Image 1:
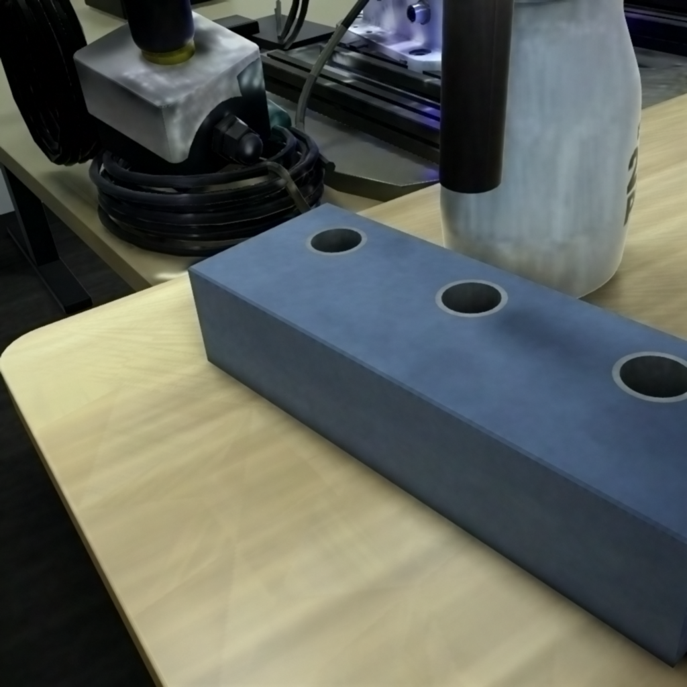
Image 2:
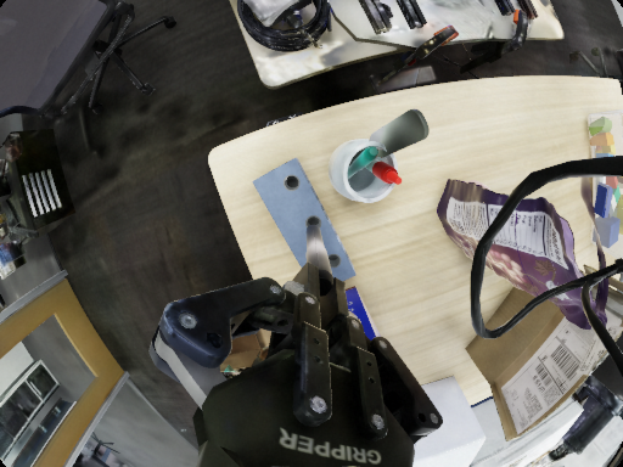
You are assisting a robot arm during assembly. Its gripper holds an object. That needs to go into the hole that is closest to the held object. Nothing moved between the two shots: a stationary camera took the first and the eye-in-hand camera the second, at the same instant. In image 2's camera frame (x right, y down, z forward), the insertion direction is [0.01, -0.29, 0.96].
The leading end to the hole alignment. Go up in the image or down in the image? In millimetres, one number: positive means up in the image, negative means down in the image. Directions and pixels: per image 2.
0

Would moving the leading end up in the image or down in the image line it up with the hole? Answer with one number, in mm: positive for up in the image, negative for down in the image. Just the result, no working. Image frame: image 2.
0

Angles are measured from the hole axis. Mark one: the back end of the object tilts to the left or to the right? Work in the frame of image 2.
right

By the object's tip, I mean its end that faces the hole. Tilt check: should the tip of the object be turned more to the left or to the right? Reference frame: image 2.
right

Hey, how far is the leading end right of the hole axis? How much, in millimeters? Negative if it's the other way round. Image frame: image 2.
0
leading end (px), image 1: (470, 182)
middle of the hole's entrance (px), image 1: (471, 297)
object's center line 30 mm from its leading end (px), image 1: (475, 53)
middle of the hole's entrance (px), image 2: (313, 223)
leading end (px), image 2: (313, 231)
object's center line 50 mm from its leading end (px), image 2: (315, 248)
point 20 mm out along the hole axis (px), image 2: (313, 228)
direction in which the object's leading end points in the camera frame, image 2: [-0.04, -0.30, 0.95]
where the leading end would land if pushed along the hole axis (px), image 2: (313, 223)
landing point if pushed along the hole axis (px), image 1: (470, 297)

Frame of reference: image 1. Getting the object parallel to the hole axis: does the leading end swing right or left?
right

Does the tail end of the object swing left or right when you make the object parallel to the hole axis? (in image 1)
left
